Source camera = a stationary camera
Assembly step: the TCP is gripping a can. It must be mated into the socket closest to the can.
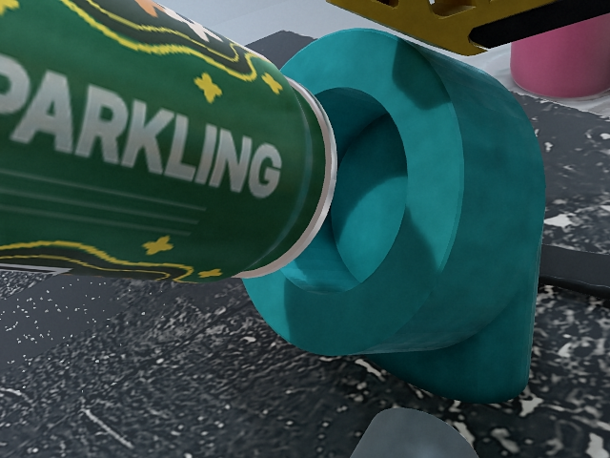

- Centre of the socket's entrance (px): (326, 190)
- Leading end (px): (249, 174)
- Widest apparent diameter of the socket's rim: 209 px
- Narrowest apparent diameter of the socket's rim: 144 px
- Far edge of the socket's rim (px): (262, 180)
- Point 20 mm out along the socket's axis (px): (274, 182)
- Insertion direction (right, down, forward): [0.74, 0.08, 0.67]
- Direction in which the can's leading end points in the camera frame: [0.56, 0.10, 0.82]
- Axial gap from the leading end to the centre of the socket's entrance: 32.3 mm
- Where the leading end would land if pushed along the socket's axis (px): (338, 189)
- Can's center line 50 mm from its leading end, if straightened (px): (61, 144)

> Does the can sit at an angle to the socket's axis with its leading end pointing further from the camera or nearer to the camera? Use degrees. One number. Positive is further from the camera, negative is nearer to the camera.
13.0

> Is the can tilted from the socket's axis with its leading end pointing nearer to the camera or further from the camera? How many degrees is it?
Further, 13.0°

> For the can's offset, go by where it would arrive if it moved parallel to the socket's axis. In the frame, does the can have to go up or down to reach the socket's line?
It has to go down in the frame.

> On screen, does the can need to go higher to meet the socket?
No

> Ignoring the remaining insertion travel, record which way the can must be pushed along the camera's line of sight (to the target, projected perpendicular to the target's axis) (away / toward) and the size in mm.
Away, 4.9 mm

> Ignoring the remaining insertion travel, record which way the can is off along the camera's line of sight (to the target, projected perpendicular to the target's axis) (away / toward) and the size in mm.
Toward, 4.9 mm

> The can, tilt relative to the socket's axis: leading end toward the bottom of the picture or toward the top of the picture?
Down

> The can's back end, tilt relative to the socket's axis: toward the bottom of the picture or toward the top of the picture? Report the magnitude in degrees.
Up, 3.7°
